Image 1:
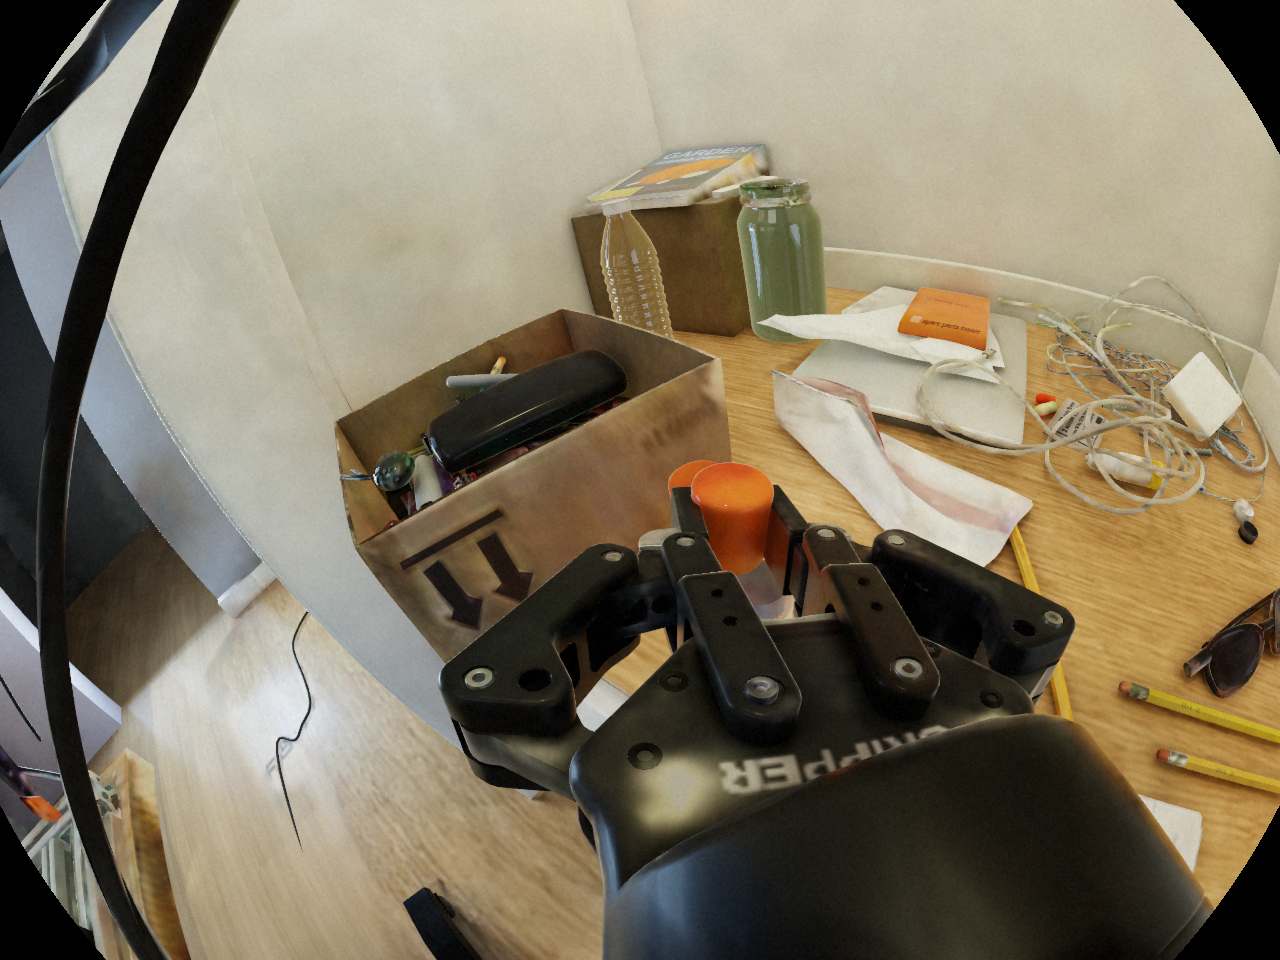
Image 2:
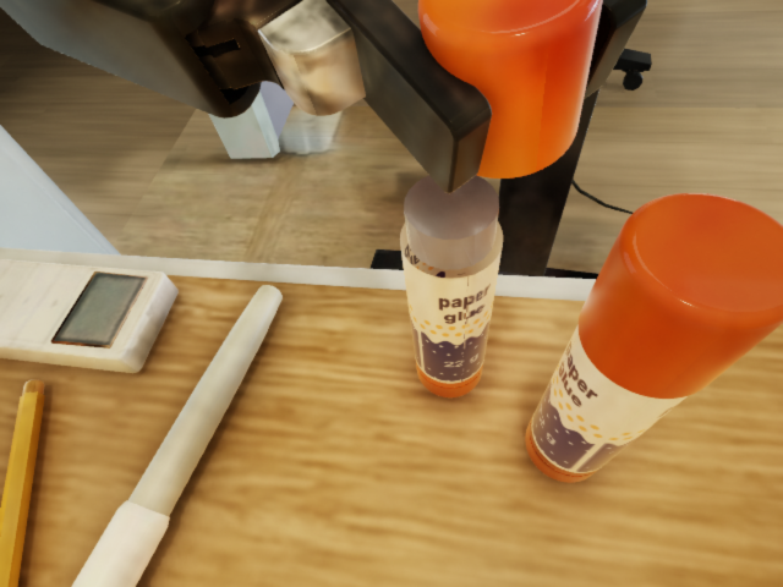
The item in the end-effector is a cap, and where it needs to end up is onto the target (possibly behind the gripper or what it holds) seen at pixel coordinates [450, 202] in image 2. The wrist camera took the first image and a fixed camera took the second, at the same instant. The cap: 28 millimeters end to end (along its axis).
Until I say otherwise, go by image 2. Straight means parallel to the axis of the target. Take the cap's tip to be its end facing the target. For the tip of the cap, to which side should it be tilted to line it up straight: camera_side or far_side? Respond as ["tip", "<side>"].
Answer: ["tip", "camera_side"]
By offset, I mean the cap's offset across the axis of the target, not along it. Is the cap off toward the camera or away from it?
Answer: away
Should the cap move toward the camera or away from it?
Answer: toward
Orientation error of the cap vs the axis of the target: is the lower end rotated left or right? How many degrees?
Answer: 5.6° right
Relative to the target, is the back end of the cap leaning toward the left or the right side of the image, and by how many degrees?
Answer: Toward the left side, 5.6 degrees
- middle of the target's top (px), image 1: (759, 581)
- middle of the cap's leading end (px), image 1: (726, 549)
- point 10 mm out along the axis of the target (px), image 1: (758, 564)
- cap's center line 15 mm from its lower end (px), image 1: (730, 515)
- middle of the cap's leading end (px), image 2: (505, 124)
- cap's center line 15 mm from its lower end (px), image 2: (506, 58)
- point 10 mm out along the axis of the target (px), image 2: (451, 168)
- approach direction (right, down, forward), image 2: [0.10, 0.55, 0.83]
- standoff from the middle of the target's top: 17.2 mm
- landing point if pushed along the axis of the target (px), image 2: (497, 190)
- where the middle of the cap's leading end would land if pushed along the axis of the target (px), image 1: (730, 580)
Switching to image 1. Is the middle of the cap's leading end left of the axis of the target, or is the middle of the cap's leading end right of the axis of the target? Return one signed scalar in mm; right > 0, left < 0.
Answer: -10.8
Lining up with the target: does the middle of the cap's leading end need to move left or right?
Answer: right
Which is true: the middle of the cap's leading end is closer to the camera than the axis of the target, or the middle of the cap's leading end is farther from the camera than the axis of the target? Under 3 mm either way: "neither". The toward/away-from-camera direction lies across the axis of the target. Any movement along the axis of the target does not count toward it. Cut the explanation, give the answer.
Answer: neither
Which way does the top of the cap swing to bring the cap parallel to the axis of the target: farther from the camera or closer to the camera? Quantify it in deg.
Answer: 4.9° closer
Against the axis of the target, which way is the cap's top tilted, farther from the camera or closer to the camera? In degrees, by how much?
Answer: 4.9° farther
